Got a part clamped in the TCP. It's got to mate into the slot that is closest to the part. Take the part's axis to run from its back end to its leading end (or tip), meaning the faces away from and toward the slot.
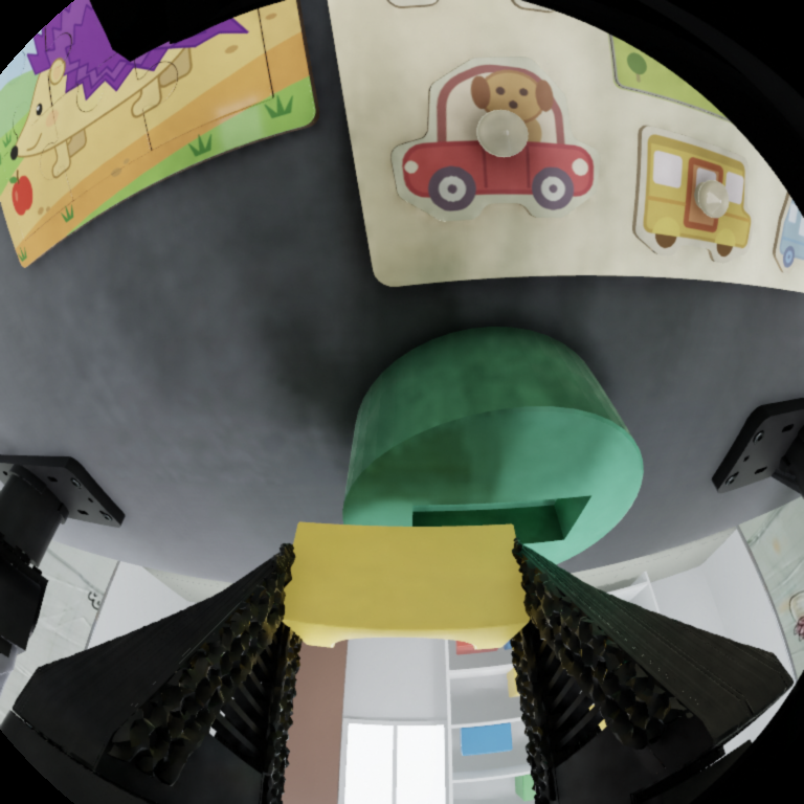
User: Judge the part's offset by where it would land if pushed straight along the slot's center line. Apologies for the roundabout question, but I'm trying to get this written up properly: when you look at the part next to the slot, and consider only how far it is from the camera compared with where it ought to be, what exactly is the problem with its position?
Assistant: It's too close to the camera

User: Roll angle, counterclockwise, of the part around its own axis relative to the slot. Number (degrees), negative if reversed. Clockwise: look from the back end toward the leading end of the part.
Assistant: -1

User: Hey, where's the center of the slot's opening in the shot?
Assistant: [499, 526]

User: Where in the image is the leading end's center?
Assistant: [405, 548]

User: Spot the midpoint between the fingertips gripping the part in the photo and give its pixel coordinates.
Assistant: [404, 563]

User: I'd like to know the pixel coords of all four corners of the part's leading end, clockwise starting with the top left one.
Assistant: [298, 520], [512, 522], [493, 565], [318, 563]

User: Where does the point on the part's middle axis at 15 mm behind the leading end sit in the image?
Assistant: [404, 595]

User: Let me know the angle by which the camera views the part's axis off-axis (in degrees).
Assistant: 62

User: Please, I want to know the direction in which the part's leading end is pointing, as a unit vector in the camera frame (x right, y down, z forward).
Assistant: [0.02, -0.63, 0.78]

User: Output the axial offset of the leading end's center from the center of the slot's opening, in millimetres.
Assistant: 12.5

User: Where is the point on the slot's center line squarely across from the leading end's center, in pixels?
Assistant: [505, 558]

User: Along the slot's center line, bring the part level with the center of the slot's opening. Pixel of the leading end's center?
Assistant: [405, 514]

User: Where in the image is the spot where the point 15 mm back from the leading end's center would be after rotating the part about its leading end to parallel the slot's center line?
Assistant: [405, 595]
